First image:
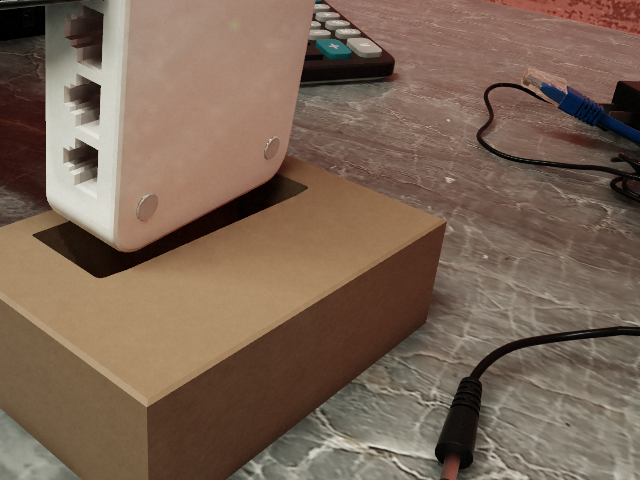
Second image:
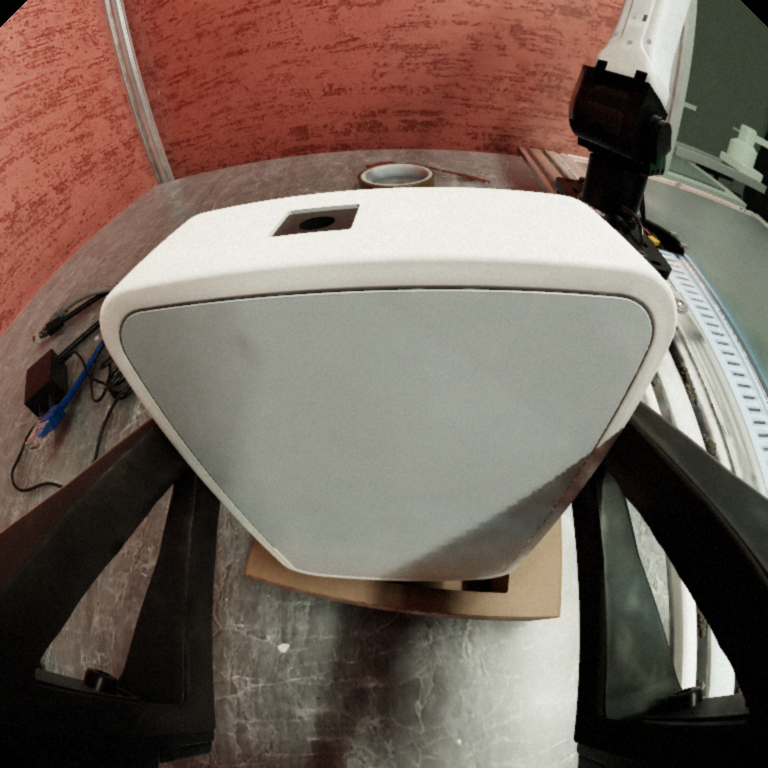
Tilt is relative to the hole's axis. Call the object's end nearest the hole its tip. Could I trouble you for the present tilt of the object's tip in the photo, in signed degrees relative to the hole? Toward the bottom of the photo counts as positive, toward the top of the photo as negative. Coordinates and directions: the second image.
+6°

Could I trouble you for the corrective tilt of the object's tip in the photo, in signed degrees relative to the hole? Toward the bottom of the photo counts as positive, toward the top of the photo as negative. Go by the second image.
-6°

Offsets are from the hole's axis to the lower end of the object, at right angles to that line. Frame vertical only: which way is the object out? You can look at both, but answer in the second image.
Toward the bottom

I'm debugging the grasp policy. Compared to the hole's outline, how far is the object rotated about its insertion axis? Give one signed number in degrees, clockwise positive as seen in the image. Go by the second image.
-7°
